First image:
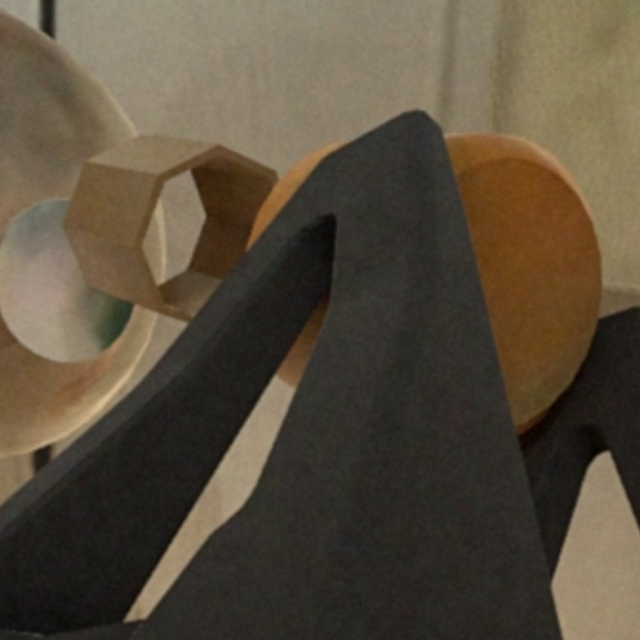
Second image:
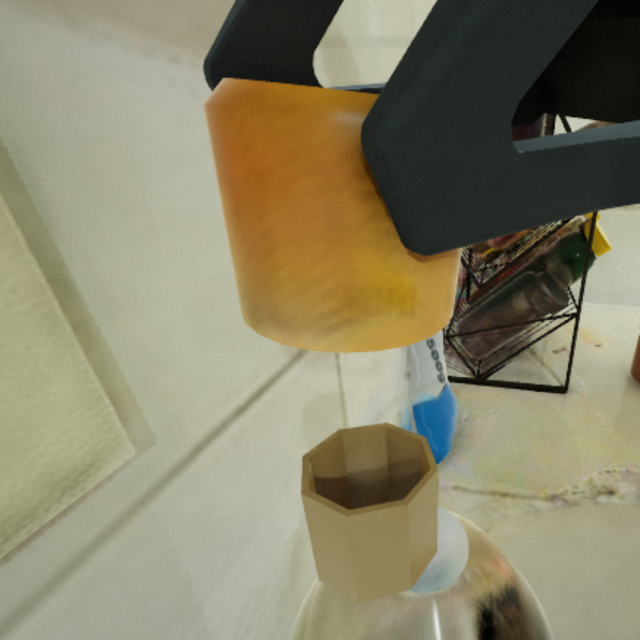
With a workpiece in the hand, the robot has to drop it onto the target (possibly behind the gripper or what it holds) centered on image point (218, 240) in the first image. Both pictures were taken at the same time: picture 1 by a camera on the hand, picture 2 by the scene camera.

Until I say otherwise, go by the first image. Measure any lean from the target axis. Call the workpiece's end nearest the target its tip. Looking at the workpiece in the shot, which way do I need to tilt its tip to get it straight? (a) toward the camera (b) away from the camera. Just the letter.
a
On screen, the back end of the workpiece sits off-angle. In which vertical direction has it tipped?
Up
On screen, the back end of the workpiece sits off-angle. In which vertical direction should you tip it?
Down
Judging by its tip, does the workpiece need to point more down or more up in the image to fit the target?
up
